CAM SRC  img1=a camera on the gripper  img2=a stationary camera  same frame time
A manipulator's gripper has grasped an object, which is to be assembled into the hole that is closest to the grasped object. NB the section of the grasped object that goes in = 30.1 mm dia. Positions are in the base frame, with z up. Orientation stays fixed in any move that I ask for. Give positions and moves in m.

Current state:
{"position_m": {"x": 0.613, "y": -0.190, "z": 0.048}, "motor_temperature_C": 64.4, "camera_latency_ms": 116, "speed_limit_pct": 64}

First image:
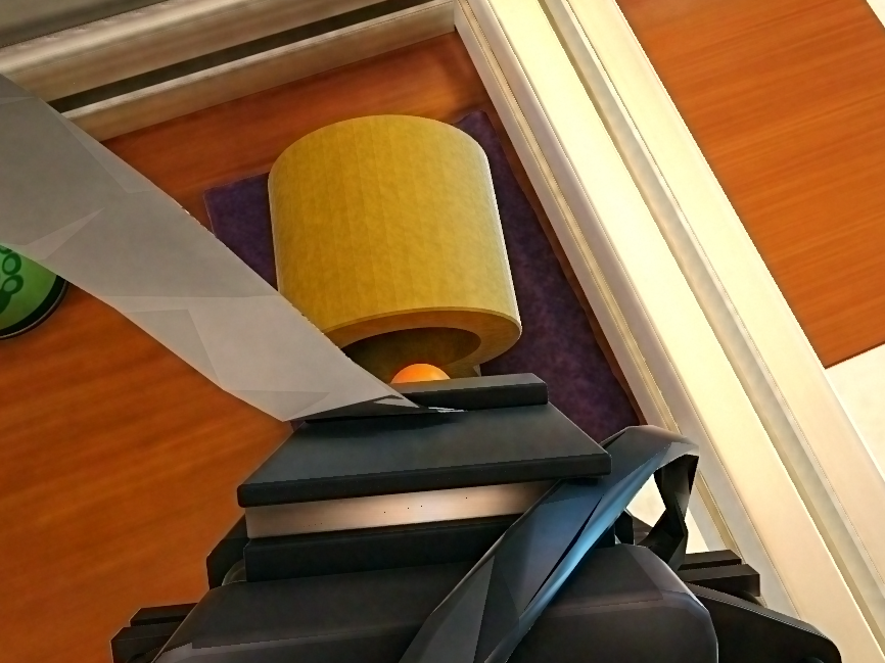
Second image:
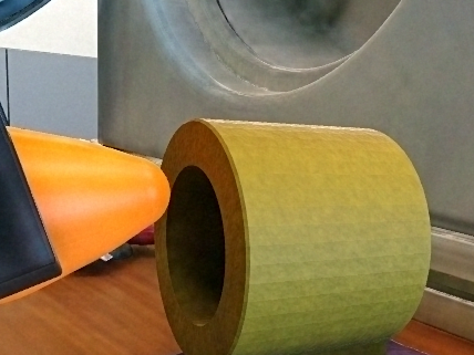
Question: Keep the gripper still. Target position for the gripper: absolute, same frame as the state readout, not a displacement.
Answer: {"x": 0.613, "y": -0.190, "z": 0.048}
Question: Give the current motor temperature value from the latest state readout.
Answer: 64.4 C
